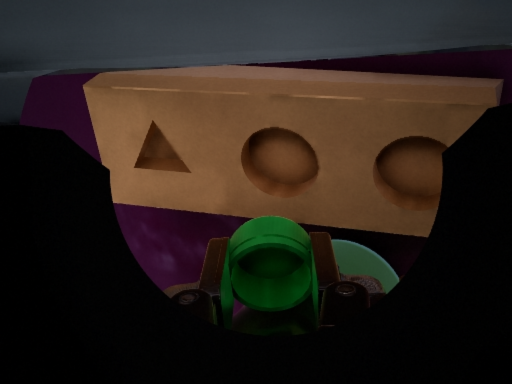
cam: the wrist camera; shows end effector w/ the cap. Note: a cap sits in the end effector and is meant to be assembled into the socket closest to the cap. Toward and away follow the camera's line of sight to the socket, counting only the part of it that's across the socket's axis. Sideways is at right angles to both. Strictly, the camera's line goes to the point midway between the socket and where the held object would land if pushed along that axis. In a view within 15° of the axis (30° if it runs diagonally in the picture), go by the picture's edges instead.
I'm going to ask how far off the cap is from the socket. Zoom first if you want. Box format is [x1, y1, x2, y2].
[170, 80, 400, 310]
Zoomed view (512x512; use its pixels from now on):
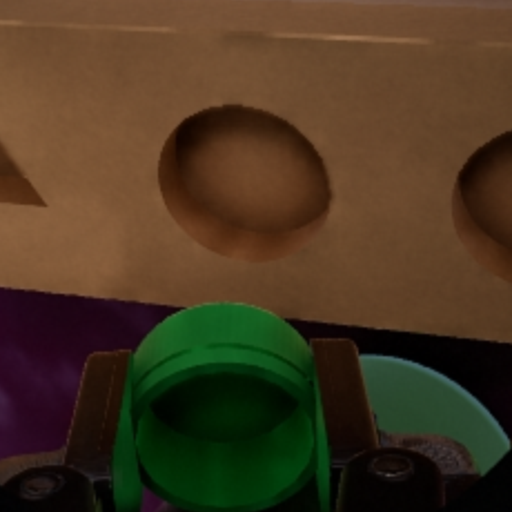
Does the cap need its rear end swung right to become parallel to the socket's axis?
no
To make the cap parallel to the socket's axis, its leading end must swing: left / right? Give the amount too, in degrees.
right, 15 degrees
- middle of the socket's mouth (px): (242, 186)
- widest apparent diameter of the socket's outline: 178 px
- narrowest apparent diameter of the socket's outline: 149 px
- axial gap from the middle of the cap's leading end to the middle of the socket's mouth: 33.2 mm
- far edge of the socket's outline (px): (212, 251)
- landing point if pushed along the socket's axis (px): (274, 259)
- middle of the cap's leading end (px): (223, 371)
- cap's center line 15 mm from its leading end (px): (224, 435)
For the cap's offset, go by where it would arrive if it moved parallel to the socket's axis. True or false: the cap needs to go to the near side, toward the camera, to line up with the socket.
True
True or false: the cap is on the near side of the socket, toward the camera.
False
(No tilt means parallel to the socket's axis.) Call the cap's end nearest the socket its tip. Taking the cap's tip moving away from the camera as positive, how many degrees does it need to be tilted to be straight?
-6°
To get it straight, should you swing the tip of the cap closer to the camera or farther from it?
closer
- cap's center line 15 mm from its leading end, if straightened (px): (195, 433)
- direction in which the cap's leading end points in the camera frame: [0.01, -0.54, 0.84]
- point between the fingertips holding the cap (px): (224, 400)
